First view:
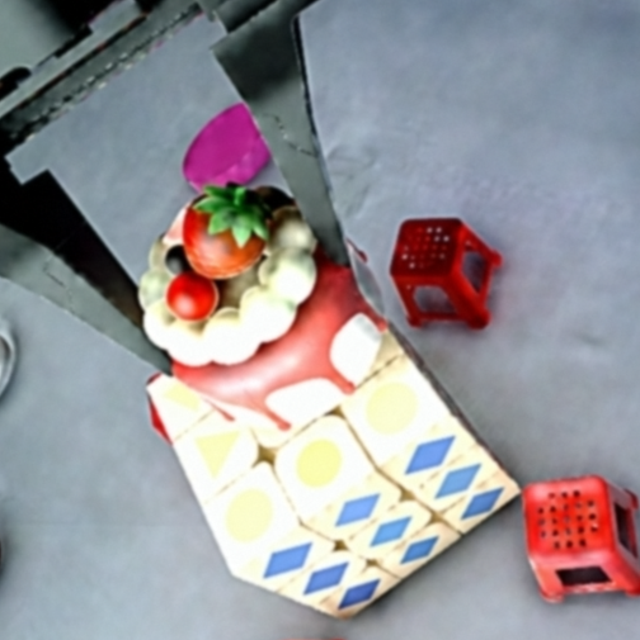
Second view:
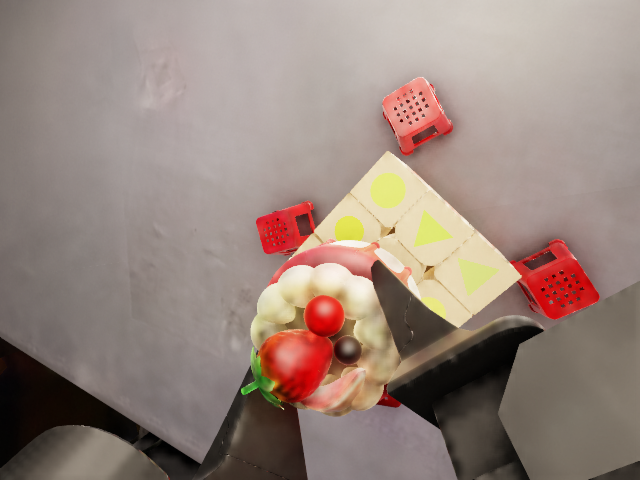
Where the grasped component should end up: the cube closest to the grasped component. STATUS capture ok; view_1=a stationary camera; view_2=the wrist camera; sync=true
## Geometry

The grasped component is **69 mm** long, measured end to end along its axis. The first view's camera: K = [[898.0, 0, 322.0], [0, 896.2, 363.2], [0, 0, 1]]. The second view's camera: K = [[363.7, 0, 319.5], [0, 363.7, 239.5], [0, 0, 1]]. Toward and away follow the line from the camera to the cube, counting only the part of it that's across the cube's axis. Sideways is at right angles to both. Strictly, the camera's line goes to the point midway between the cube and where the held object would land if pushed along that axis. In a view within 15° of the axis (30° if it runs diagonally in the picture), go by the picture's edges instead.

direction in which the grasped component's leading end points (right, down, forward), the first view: [0.44, 0.40, 0.80]
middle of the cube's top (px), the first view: (282, 398)

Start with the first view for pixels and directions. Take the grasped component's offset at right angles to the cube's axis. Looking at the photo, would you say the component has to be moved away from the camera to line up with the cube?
Yes

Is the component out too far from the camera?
No
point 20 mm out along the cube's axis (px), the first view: (253, 376)
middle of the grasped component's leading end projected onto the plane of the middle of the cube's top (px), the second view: (365, 298)

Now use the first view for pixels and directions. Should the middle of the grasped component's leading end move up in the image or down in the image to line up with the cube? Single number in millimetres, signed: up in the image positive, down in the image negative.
-19.1

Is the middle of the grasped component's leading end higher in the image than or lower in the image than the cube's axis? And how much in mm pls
higher, 19.1 mm
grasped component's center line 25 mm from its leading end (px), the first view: (252, 296)
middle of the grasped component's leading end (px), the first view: (291, 332)
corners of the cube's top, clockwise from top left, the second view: (386, 148), (524, 276), (388, 386), (279, 267)
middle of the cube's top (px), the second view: (387, 271)
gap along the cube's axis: 23.3 mm
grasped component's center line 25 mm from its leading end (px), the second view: (338, 327)
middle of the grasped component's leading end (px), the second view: (354, 310)
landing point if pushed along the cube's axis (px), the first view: (322, 360)

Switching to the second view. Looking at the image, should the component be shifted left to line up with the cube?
No

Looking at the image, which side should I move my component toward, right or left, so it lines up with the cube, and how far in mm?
Right, 11.6 mm
